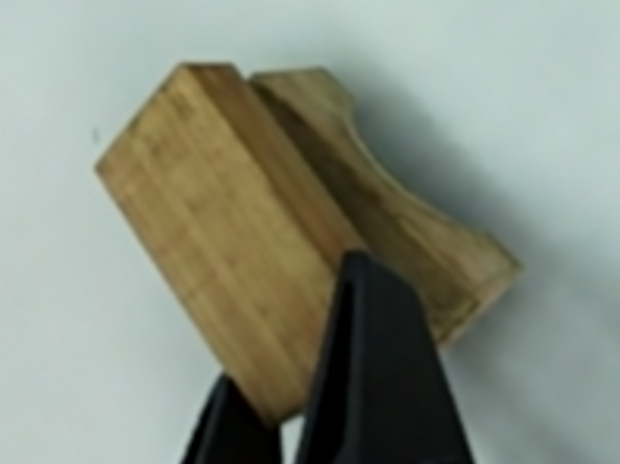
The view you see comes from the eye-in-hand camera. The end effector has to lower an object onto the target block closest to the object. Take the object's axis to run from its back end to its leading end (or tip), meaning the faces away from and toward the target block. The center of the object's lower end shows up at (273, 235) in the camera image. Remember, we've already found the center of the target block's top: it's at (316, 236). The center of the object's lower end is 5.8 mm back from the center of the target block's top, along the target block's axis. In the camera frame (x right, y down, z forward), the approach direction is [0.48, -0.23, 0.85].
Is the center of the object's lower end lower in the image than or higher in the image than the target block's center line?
higher
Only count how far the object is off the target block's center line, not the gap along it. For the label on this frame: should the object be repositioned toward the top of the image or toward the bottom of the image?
Bottom
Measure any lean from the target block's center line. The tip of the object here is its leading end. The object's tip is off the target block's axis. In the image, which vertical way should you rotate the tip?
Up
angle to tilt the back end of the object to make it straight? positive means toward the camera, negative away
+3°
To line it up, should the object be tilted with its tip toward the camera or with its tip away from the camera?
Tilt it 3° with its tip away from the camera.
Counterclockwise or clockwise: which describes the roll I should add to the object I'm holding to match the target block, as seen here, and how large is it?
Counterclockwise, 7°.
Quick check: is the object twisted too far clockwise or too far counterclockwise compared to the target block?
clockwise
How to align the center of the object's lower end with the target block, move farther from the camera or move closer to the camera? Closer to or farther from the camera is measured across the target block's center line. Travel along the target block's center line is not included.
closer
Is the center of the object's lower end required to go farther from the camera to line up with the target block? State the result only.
no
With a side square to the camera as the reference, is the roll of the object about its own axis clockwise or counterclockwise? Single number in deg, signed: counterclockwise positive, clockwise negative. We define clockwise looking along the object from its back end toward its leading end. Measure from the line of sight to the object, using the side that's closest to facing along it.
27
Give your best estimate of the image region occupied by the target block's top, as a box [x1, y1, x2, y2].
[170, 67, 483, 406]
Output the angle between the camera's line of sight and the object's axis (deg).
35
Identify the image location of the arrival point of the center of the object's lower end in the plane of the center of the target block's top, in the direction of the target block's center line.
(289, 230)
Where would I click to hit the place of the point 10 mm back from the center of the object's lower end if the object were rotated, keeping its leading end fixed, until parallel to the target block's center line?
(244, 246)
